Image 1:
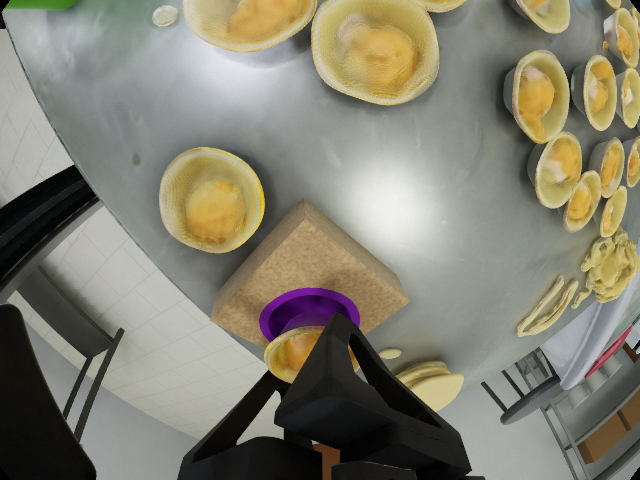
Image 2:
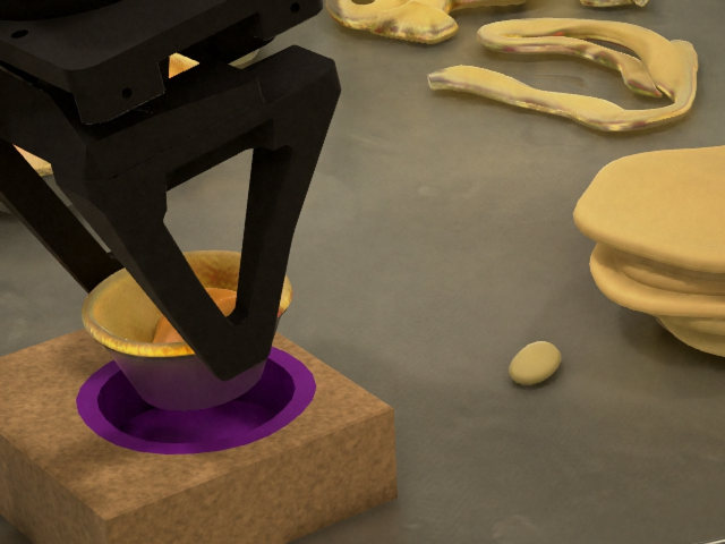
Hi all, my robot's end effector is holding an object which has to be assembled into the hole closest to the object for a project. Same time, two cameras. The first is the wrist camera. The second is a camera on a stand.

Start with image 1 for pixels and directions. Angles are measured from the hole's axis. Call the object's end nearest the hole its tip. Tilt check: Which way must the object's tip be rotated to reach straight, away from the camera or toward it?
The tip must be rotated 5.1° toward the camera.
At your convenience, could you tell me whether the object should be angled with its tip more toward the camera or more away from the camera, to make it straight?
Toward
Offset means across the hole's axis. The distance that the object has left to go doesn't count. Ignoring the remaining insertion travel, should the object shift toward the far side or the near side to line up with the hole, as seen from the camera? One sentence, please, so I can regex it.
It should shift toward the near side.
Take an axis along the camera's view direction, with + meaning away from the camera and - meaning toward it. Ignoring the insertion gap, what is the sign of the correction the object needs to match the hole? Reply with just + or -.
-
